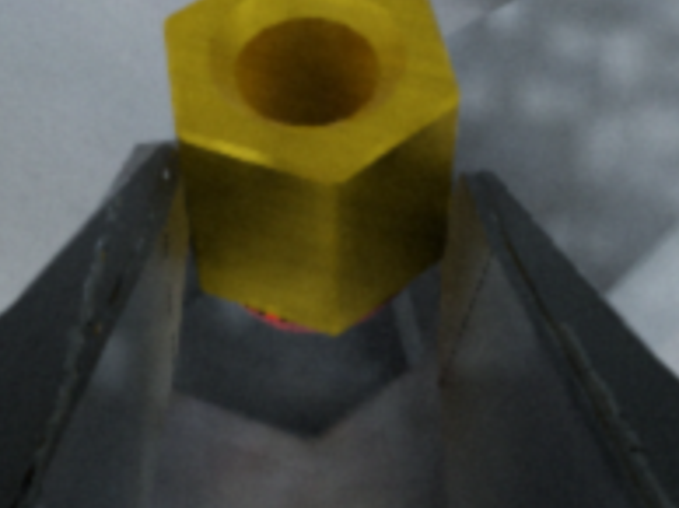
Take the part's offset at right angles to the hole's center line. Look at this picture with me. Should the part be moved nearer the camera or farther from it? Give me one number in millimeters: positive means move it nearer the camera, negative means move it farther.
+1.9 mm
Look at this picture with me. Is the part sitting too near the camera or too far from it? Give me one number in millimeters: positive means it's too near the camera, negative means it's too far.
-1.9 mm
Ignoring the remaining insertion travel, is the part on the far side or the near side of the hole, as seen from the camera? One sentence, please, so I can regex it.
It is on the far side.
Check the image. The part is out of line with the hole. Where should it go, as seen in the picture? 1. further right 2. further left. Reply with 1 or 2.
2
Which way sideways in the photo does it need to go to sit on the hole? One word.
left
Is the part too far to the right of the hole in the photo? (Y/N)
Y
